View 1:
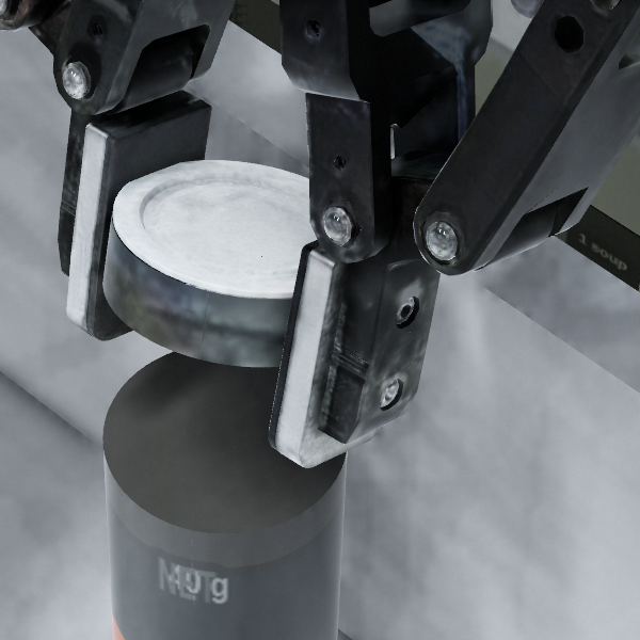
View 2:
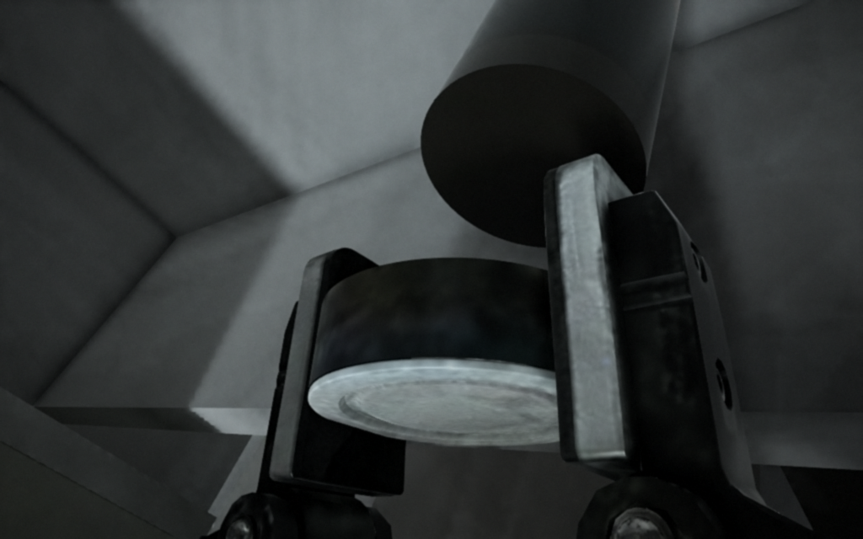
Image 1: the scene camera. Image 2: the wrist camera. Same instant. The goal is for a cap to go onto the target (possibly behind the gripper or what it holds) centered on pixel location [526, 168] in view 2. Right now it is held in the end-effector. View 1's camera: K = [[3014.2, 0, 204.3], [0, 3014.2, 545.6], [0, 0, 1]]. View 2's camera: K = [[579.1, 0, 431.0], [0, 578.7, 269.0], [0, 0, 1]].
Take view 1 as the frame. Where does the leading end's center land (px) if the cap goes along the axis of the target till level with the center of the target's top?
(231, 437)
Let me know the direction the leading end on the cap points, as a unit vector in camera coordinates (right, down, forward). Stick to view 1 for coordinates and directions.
[-0.13, 0.81, 0.57]
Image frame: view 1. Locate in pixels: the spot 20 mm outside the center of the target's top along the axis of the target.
(225, 356)
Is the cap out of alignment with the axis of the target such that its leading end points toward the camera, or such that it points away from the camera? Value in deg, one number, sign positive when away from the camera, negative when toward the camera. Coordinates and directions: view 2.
-8.8
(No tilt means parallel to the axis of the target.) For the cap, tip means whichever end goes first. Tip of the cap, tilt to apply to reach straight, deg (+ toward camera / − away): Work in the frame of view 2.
-8.8°
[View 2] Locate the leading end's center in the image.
(463, 325)
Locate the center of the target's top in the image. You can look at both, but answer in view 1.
(225, 435)
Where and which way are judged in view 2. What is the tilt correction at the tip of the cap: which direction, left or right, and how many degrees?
Right, 17.9°
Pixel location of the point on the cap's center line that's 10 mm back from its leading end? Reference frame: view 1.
(241, 240)
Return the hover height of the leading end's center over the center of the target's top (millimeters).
35
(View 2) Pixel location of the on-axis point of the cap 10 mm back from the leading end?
(460, 394)
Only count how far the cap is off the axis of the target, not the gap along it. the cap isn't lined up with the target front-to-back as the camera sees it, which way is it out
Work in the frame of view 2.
back, away from the camera
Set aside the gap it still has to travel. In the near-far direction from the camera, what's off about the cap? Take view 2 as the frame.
It's too far from the camera.
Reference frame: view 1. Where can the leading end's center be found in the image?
(232, 296)
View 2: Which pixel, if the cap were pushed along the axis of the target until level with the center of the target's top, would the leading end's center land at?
(523, 172)
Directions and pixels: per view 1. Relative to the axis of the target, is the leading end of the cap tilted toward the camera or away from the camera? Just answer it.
toward
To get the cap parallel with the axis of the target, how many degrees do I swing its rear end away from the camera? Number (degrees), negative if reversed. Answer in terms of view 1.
-18.4
